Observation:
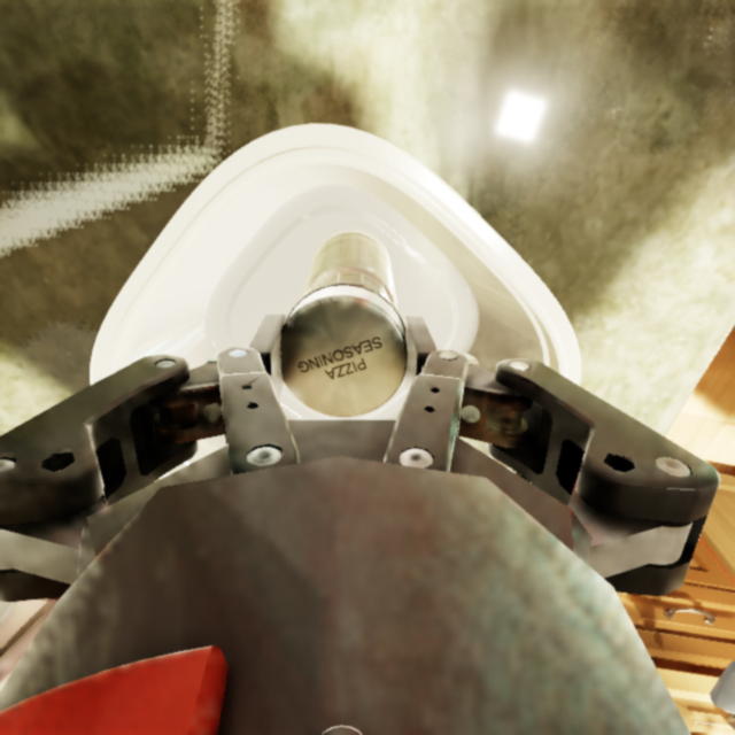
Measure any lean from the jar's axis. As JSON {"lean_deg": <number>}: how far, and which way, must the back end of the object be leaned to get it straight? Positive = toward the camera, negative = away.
{"lean_deg": -5}

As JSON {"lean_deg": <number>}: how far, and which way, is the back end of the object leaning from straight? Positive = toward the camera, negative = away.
{"lean_deg": 5}

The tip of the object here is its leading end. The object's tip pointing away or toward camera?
away

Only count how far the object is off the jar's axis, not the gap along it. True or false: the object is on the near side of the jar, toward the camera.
True

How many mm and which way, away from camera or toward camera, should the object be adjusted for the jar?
2.4 mm away from the camera.
